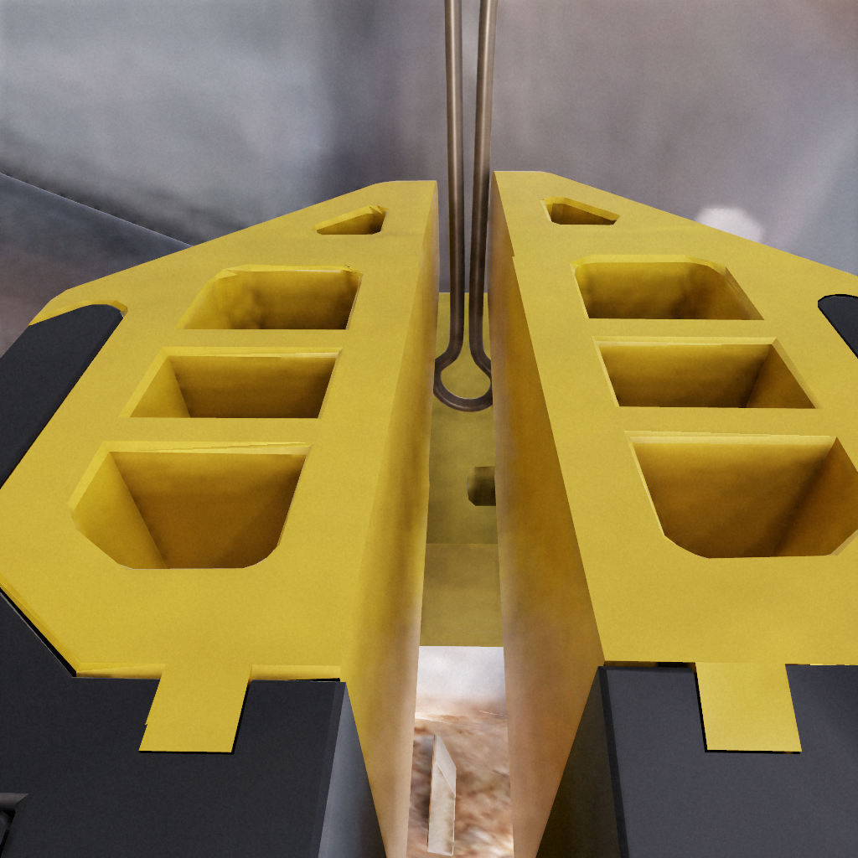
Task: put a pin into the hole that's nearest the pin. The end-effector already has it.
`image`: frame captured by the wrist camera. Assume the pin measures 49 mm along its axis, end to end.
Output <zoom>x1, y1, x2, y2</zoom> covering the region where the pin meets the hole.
<zoom>170, 140, 690, 660</zoom>
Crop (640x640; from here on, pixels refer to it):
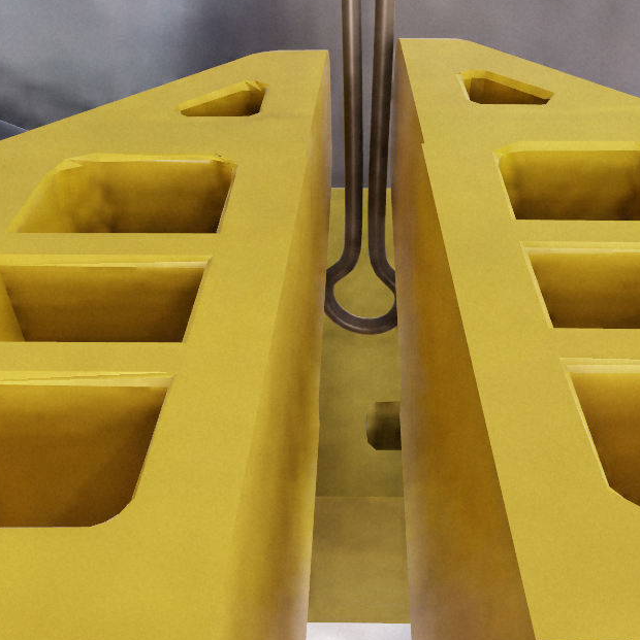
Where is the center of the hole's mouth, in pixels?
(427, 424)
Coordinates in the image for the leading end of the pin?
(363, 332)
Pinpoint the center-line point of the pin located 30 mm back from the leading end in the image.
(366, 16)
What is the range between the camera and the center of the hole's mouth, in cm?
12.3 cm
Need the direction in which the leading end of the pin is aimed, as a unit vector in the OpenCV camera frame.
[0.01, 0.76, 0.65]
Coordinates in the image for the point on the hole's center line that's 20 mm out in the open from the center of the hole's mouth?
(440, 313)
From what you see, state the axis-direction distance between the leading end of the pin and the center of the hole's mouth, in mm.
16 mm
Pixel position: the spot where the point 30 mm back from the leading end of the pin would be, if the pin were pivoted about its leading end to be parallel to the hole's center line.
(366, 96)
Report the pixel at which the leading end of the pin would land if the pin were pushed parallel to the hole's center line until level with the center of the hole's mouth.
(362, 416)
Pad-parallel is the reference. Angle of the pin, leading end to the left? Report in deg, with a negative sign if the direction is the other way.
0
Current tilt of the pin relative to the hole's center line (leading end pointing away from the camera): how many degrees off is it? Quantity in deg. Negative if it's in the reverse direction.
-18
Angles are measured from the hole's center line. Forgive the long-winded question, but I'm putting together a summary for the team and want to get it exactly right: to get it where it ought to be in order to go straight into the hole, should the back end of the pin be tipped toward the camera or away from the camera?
Toward
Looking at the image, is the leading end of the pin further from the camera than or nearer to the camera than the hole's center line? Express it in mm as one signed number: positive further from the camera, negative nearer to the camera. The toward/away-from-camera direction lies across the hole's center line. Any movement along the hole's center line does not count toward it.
0
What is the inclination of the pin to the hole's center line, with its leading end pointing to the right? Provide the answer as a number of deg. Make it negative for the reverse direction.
1
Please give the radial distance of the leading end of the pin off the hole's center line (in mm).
7 mm
